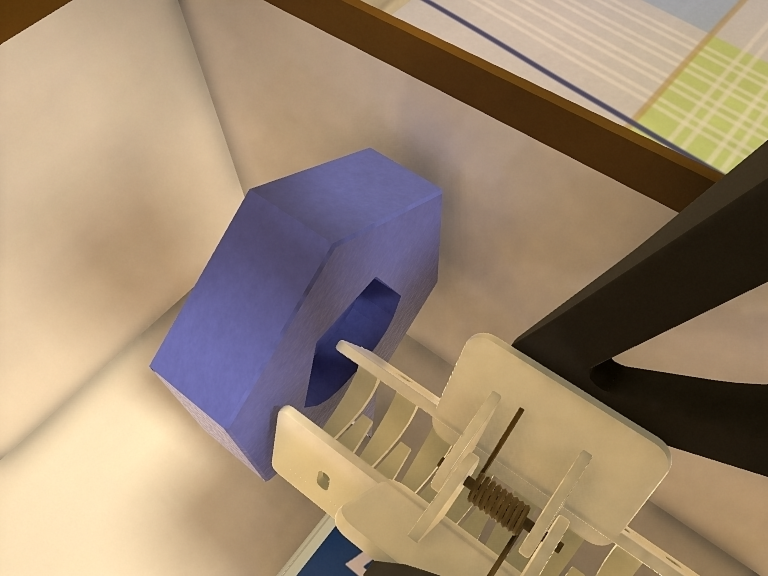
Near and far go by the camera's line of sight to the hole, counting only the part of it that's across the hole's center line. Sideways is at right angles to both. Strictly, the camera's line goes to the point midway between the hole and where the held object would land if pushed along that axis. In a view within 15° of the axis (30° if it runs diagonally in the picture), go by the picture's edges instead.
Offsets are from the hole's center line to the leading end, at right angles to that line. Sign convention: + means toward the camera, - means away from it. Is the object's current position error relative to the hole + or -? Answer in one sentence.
The error is +.

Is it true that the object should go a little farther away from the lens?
Yes

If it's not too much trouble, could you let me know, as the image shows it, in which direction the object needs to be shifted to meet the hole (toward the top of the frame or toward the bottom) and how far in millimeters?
Toward the top of the frame, 14.6 mm

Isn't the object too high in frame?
No

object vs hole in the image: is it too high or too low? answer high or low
low
